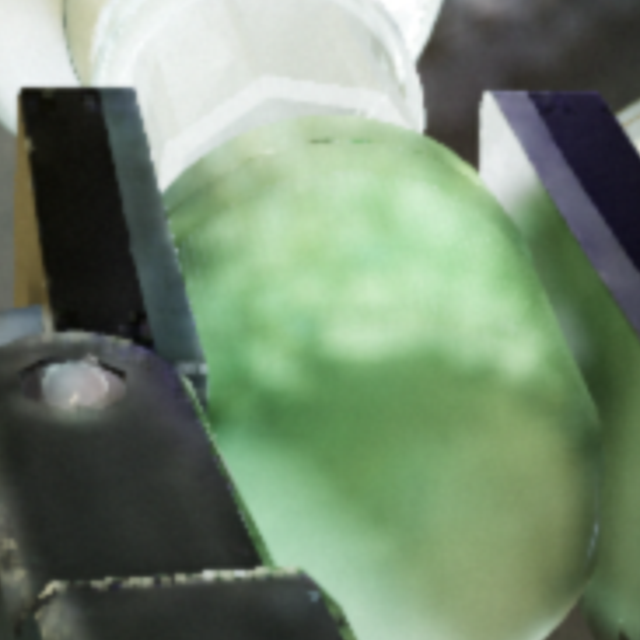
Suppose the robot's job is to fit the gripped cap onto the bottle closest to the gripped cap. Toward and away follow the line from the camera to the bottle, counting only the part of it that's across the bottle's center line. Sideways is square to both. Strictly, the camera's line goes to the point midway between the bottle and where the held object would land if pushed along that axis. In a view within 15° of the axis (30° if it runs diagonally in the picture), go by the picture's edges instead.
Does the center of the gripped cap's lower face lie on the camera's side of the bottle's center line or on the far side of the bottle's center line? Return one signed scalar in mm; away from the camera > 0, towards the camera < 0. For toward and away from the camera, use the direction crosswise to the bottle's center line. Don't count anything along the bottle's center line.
+0.1
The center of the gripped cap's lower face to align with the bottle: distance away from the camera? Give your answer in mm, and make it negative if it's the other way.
-0.1
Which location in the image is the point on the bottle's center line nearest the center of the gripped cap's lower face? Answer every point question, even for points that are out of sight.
(325, 289)
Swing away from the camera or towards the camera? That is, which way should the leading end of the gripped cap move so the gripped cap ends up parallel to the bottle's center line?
away
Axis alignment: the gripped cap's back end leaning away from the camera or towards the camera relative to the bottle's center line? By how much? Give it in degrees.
7.4° away
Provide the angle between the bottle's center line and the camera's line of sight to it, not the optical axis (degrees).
24.0
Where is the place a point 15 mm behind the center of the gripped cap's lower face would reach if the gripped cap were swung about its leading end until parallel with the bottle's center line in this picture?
(363, 403)
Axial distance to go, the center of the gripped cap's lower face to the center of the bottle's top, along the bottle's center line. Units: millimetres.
10.9 mm
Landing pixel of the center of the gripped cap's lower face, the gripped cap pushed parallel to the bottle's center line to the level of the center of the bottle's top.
(293, 223)
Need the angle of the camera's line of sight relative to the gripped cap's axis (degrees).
33.0
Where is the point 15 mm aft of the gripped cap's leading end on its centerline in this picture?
(363, 435)
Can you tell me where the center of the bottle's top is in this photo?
(298, 221)
